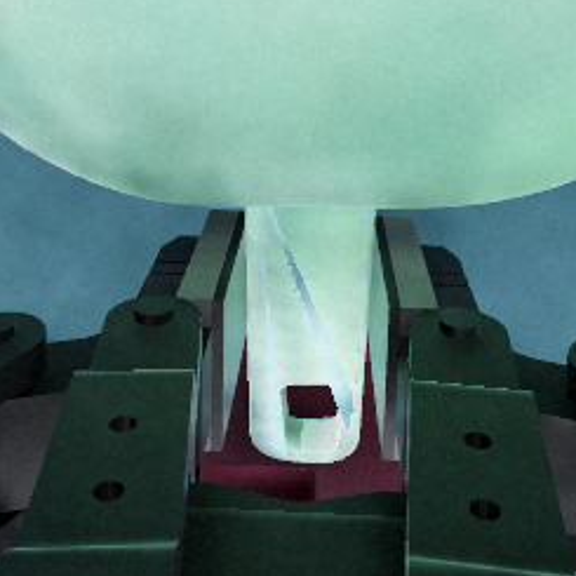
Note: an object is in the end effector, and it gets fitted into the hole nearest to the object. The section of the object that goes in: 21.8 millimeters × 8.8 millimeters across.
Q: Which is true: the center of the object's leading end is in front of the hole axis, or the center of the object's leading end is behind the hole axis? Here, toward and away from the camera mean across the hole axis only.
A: Behind

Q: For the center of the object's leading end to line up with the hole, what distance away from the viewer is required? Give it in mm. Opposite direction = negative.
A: -11

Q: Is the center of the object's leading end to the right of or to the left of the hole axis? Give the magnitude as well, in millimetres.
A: Right, 11 mm

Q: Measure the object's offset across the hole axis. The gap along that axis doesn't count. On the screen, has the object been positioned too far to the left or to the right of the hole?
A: It has been positioned too far to the right.

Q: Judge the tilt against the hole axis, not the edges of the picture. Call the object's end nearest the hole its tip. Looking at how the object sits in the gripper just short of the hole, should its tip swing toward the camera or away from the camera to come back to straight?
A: Its tip should swing 8° toward the camera.

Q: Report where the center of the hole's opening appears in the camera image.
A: [248, 497]

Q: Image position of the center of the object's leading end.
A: [306, 445]

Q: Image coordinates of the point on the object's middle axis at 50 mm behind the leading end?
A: [311, 283]

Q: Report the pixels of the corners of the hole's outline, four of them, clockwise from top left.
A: [184, 464], [316, 467], [316, 532], [175, 528]

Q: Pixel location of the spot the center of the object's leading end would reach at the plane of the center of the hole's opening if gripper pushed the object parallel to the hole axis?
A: [305, 448]

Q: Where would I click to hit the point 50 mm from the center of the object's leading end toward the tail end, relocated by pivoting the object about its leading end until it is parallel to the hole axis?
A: [313, 256]
